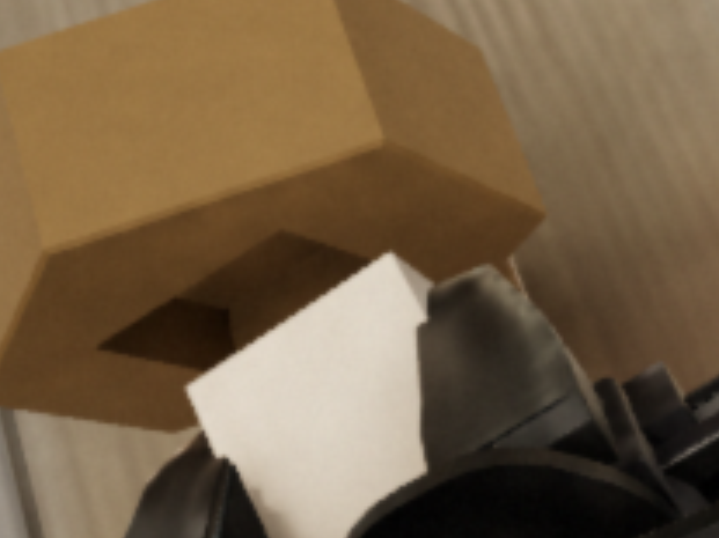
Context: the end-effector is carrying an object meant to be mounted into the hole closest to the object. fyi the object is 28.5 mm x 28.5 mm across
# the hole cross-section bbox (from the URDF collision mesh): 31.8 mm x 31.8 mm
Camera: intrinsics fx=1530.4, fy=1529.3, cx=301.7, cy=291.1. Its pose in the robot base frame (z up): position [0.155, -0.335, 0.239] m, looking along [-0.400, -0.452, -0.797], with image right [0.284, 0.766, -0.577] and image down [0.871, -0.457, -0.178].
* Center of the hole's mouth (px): [262, 312]
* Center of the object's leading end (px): [338, 350]
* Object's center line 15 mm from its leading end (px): [391, 456]
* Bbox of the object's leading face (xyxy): [183, 249, 478, 434]
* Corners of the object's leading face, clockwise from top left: [183, 386], [389, 249], [478, 316], [294, 434]
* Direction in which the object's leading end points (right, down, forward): [-0.40, -0.80, 0.45]
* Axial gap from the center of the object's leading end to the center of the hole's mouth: 14 mm
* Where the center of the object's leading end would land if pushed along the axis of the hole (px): [305, 251]
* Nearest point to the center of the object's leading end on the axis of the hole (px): [291, 405]
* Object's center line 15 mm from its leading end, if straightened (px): [376, 465]
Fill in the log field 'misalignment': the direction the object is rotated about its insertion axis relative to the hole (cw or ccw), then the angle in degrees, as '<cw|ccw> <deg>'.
cw 11
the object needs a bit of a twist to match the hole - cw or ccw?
ccw
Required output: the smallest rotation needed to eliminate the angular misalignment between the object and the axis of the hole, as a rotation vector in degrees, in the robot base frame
[0, -1, -8]
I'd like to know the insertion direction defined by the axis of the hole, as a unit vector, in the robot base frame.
[-1.00, 0.00, 0.00]
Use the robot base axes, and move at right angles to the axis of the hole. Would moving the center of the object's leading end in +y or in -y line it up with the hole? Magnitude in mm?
-y, 13 mm
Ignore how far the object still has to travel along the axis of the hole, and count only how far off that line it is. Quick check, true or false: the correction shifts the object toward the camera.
False
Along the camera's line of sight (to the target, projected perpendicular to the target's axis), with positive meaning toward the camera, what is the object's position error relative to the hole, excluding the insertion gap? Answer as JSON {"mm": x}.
{"mm": 14}
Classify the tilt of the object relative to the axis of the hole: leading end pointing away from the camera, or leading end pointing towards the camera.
Away
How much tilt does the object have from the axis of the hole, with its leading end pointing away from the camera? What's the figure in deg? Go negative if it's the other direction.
4
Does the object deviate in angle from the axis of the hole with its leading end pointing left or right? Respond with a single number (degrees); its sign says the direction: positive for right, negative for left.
-8
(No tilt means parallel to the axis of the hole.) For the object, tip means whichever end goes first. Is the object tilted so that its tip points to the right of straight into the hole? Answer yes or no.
no
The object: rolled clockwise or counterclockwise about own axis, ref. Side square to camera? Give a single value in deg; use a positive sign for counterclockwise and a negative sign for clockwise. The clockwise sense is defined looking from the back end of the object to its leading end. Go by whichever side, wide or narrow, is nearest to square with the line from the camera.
15
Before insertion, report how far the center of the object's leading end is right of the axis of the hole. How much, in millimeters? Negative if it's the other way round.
8
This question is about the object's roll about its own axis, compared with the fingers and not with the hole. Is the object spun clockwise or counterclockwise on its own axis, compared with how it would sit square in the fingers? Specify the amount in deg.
0°
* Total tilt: 8°
